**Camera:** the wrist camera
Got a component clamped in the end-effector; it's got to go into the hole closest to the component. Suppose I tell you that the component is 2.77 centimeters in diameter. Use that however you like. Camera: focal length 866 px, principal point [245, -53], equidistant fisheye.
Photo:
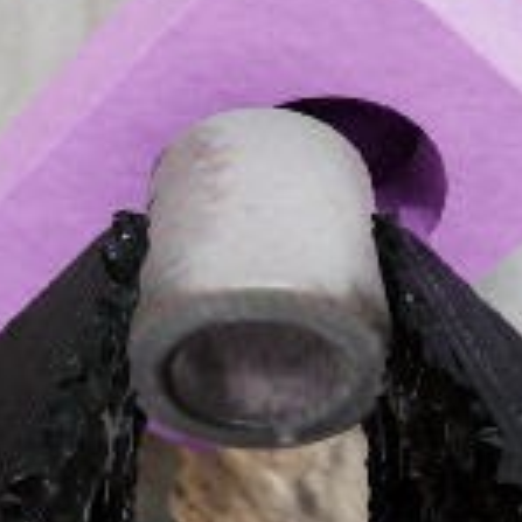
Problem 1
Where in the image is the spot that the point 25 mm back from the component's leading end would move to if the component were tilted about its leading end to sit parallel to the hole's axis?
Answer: [260, 346]
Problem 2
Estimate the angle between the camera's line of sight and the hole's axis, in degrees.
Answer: 40°
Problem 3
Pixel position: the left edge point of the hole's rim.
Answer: [197, 207]
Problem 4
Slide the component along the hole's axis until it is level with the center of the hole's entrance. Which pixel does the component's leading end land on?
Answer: [259, 190]
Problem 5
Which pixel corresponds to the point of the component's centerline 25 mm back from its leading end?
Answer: [259, 348]
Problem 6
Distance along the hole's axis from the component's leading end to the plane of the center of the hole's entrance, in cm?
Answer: 0.11 cm
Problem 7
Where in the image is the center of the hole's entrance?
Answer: [323, 201]
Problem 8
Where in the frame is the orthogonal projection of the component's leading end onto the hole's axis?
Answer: [323, 206]
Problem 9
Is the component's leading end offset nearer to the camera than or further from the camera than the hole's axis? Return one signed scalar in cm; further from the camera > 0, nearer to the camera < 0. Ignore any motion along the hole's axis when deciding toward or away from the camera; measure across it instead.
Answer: -0.25
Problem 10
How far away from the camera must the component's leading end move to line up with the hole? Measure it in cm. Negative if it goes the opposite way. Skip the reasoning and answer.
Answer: 0.25
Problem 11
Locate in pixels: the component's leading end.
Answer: [259, 195]
